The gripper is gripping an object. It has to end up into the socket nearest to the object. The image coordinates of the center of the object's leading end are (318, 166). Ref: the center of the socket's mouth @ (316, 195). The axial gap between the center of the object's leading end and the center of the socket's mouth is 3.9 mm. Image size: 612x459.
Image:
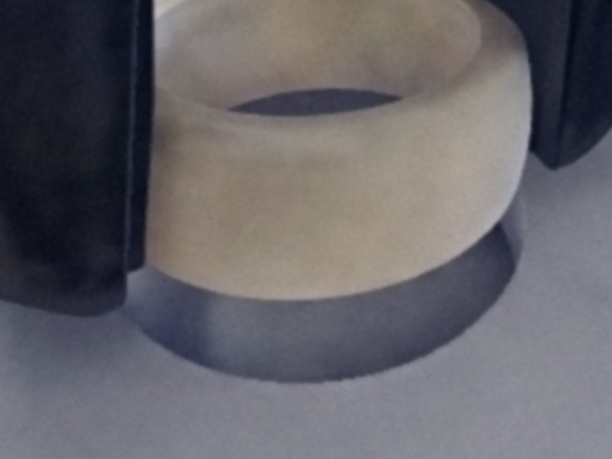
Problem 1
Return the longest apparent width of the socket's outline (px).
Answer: 435
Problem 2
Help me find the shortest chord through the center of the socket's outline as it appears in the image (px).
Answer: 311
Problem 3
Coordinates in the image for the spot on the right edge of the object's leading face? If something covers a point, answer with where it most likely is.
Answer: (517, 156)
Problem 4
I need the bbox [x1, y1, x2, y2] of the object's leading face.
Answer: [104, 72, 520, 308]
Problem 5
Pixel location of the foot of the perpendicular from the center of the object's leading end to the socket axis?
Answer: (317, 166)
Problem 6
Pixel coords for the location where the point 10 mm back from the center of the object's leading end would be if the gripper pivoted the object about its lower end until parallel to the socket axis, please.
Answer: (321, 87)
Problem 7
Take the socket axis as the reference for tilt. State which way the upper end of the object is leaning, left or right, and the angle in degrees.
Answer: Left, 4 degrees
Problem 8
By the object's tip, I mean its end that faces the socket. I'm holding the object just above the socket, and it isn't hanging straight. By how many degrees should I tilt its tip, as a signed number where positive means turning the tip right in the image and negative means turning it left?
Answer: -4°
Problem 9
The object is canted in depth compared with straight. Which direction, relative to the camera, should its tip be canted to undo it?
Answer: Away from the camera
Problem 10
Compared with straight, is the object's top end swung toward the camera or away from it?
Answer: The top end is swung away from the camera.
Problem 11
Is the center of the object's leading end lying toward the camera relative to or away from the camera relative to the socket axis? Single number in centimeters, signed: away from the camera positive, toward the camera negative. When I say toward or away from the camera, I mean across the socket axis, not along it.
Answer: 0.00
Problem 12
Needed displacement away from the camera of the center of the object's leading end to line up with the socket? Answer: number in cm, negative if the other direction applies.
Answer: 0.00
